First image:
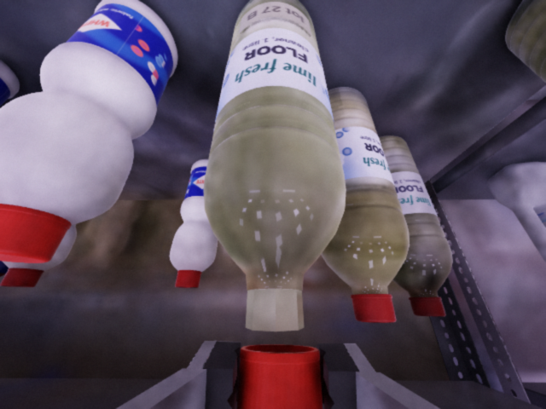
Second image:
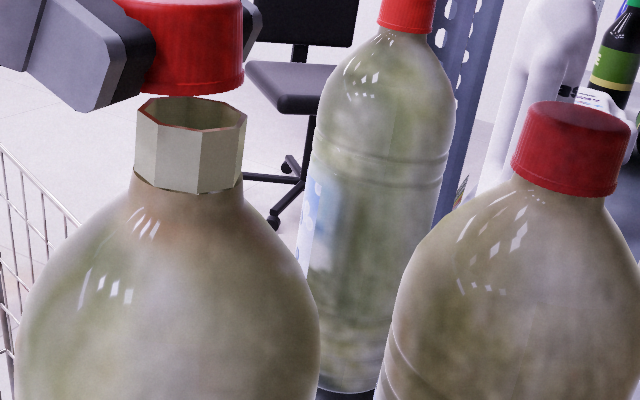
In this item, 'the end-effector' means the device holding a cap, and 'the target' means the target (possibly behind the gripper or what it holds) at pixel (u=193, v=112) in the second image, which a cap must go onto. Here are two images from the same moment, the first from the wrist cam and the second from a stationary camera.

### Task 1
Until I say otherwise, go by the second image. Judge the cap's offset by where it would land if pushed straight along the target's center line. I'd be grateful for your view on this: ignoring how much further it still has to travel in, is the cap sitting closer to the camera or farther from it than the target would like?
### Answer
farther
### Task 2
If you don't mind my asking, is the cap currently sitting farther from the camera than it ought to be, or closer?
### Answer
farther
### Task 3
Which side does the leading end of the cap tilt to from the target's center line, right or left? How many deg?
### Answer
Right, 4 degrees
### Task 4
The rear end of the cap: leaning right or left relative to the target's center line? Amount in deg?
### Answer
Left, 4 degrees
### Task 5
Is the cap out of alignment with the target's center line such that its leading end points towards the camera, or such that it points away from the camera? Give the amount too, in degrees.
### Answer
Towards, 2 degrees
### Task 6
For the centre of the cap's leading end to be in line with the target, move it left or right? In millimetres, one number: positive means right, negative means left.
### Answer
4.2
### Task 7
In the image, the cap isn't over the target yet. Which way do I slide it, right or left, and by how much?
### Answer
Right, 4.2 mm
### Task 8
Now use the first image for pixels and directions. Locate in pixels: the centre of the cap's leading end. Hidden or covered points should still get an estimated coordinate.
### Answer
(279, 348)
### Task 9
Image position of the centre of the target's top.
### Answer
(274, 327)
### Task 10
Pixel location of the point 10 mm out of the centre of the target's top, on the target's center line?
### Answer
(274, 356)
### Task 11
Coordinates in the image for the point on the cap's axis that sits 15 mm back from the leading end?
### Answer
(279, 401)
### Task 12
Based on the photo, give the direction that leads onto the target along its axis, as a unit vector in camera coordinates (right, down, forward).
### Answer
[0.00, -0.89, 0.46]
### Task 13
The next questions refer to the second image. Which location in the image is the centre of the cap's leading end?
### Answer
(177, 78)
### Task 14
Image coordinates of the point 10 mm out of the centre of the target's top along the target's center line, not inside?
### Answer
(196, 70)
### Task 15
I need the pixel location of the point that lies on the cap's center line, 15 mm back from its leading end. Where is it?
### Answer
(177, 13)
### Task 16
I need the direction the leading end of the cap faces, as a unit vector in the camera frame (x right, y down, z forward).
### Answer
[-0.07, 0.92, 0.39]
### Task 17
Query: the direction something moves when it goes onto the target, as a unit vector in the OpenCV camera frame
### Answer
[-0.15, 0.90, 0.41]
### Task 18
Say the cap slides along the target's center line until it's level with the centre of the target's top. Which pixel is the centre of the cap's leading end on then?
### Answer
(175, 103)
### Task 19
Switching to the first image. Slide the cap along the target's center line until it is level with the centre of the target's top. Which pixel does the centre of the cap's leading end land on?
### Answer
(279, 329)
